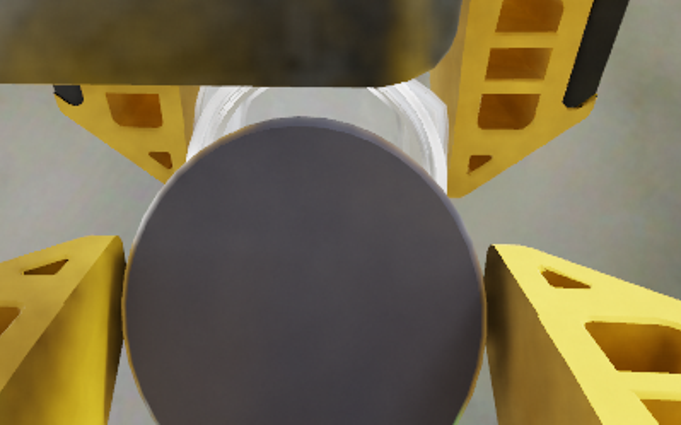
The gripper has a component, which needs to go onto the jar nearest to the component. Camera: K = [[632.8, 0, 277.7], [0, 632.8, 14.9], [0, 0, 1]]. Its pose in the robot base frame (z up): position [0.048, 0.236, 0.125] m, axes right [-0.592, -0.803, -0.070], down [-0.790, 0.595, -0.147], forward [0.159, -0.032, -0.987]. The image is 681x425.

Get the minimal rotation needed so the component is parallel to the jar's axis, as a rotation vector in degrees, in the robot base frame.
[-2, -2, 0]
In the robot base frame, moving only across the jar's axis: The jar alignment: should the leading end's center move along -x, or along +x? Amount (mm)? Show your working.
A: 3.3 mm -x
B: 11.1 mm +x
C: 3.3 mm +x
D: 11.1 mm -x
Move right ≈ 1.7 mm, along [-0.59, -0.80, 0.00]
Move down in the image ≈ -15.1 mm, along [-0.80, 0.59, 0.00]
x: 1.7 × -0.59 + -15.1 × -0.8 = 11.1 mm
So: B
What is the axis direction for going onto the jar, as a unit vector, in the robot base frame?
[0.00, 0.00, -1.00]
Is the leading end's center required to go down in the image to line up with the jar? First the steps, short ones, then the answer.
Leading end at (302, 289), jar at (314, 177)
Gap along the axis ≈ 9.7 mm
Pushed straight on, it lands at (304, 272)
Its miss has a component of 95.4 px down in the image
Scale that way ≈ 6.33 px/mm
Offset = 95.4 / 6.33 = 15.1 mm
So: No
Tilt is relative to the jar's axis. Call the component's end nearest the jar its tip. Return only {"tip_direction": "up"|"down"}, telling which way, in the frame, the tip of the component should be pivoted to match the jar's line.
{"tip_direction": "up"}
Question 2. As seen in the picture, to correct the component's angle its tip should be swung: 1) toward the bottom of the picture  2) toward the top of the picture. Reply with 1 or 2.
2
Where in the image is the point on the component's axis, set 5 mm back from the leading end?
(301, 297)
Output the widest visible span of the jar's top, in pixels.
272
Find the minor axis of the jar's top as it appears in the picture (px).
260
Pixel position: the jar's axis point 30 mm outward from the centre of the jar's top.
(310, 203)
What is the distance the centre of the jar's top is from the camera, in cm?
10.8 cm
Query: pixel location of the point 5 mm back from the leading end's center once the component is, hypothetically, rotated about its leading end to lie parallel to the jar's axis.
(301, 299)
